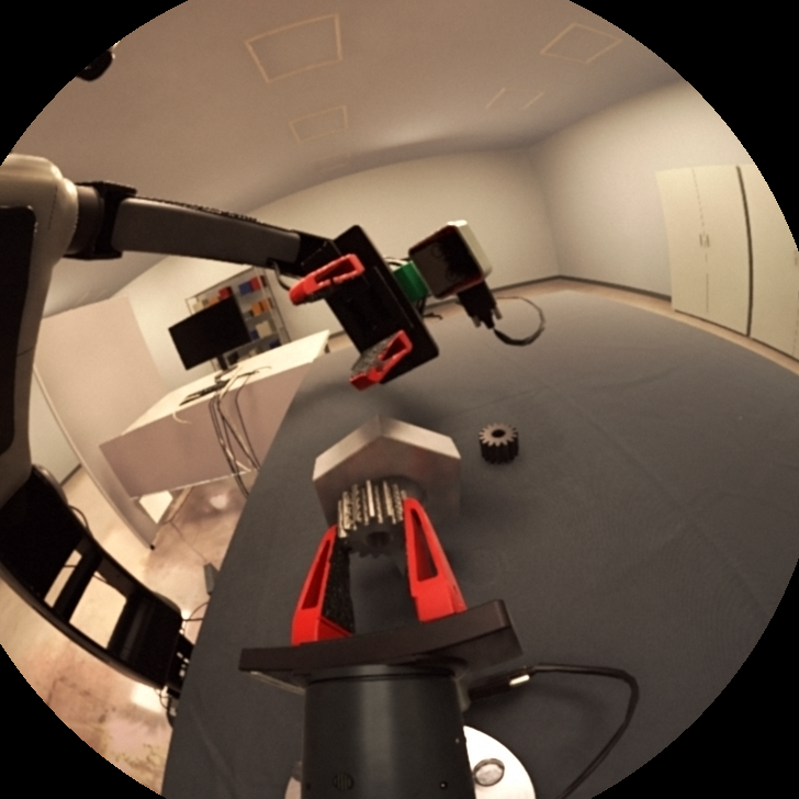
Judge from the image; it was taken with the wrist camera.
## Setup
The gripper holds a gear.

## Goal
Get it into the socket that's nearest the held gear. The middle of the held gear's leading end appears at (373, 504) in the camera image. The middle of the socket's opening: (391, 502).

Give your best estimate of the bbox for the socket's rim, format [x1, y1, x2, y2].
[355, 474, 427, 527]
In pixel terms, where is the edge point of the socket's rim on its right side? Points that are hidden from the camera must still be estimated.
(427, 497)
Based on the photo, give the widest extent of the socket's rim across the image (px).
72
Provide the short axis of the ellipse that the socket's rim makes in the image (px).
52
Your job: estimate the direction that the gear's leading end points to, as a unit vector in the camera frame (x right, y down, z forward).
[-0.10, -0.52, 0.85]
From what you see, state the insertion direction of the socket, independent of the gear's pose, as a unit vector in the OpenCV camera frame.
[-0.07, -0.42, 0.90]
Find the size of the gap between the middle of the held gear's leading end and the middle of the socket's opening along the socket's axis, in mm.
4
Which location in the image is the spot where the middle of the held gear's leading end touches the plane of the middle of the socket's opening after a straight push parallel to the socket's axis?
(373, 499)
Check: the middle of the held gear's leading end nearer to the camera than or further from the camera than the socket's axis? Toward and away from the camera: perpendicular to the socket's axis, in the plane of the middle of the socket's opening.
Nearer
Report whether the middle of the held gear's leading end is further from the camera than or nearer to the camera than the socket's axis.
Nearer
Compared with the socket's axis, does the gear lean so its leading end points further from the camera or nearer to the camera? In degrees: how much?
7 degrees nearer
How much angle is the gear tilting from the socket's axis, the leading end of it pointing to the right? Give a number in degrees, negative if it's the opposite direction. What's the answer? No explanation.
-2
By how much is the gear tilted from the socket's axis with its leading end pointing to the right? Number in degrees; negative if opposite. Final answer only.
-2
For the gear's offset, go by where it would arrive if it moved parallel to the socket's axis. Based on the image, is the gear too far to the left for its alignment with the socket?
Yes
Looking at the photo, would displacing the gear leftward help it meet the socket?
No
